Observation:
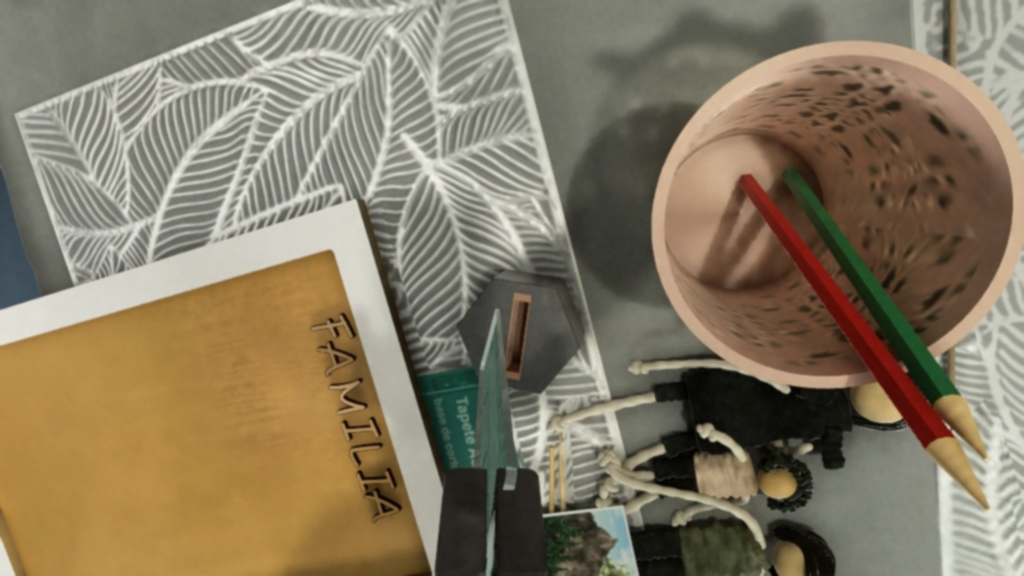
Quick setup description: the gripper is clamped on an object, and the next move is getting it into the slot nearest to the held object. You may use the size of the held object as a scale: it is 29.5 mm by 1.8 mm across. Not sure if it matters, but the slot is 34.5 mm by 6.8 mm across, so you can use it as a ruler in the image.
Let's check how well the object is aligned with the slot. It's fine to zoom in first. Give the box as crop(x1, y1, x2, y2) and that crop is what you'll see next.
crop(320, 160, 580, 420)
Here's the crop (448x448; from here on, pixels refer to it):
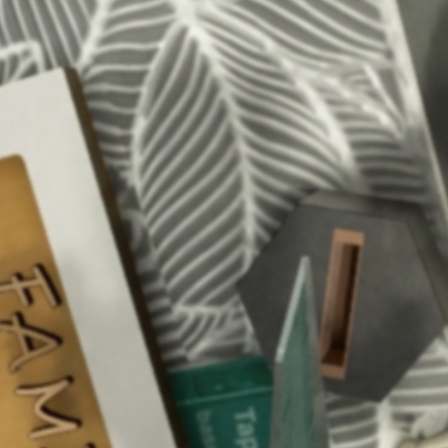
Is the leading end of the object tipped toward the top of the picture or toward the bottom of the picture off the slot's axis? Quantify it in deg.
1° down
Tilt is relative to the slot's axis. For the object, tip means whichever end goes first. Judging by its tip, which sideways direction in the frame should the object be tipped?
Right
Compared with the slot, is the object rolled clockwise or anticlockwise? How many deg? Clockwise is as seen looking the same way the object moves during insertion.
7° clockwise
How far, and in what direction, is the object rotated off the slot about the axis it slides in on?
7 degrees clockwise
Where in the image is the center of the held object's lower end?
(292,307)
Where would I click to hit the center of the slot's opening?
(339,304)
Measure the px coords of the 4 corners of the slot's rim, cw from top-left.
(335,240), (360,245), (343,367), (319,363)
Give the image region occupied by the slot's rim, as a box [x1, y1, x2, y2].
[319, 240, 360, 367]
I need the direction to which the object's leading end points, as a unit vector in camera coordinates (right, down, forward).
[-0.04, -0.13, 0.99]
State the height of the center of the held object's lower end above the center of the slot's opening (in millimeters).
4.7
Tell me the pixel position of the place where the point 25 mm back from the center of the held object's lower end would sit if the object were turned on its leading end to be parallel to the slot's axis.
(268,332)
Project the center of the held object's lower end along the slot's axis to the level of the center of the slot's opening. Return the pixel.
(296,303)
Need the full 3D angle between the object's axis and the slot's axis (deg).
13
